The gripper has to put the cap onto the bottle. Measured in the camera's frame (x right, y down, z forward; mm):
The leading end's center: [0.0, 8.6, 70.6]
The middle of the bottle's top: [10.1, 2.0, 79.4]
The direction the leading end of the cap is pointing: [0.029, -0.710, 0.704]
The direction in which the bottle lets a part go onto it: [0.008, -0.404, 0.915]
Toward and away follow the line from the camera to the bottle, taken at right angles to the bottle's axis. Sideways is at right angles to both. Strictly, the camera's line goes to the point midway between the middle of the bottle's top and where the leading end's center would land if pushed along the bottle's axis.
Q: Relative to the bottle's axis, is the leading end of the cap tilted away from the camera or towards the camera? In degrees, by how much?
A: towards, 21 deg
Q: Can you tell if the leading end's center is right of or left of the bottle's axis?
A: left
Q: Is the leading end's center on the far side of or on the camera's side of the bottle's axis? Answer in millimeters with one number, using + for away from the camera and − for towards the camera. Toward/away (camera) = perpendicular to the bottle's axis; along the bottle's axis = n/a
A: 1.3
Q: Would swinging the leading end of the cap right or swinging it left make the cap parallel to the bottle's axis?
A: left
